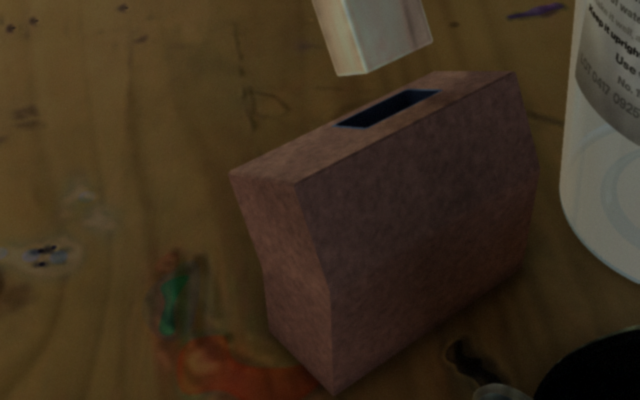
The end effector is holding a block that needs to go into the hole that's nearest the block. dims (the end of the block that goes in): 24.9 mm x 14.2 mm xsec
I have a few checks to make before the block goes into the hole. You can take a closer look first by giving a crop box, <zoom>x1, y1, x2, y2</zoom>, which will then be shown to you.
<zoom>280, 0, 520, 240</zoom>
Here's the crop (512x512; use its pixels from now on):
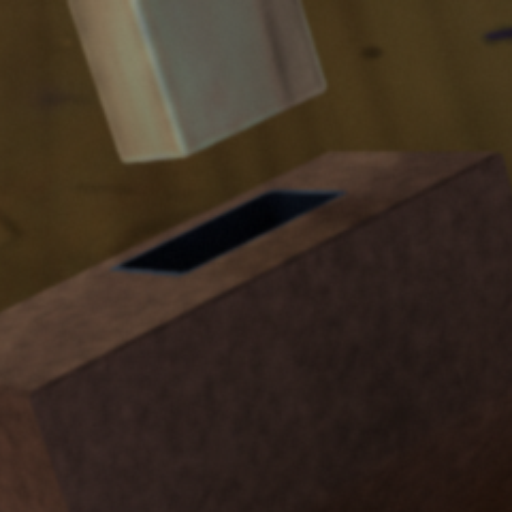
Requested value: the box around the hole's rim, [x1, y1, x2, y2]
[116, 192, 340, 272]
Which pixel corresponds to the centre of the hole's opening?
(228, 230)
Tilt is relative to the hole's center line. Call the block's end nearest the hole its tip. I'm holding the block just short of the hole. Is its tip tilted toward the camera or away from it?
Toward the camera.
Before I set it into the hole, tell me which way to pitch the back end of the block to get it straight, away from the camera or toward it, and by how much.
Toward the camera by 2°
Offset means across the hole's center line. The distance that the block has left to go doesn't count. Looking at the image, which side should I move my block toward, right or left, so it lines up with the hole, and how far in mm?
Left, 3.5 mm
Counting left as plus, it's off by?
-3.5 mm
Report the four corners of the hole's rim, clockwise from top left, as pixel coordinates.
(116, 266), (268, 192), (340, 194), (185, 272)
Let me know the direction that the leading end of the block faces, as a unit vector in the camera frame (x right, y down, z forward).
[0.32, 0.91, 0.27]
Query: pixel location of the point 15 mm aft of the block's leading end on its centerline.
(189, 14)
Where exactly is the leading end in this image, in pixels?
(225, 127)
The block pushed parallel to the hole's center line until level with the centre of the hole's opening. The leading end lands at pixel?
(255, 229)
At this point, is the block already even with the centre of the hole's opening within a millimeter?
no
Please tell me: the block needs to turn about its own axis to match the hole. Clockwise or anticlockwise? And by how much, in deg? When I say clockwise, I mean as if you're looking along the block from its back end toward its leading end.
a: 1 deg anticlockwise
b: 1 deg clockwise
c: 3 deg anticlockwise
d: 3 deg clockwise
d
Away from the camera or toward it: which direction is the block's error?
Toward the camera.
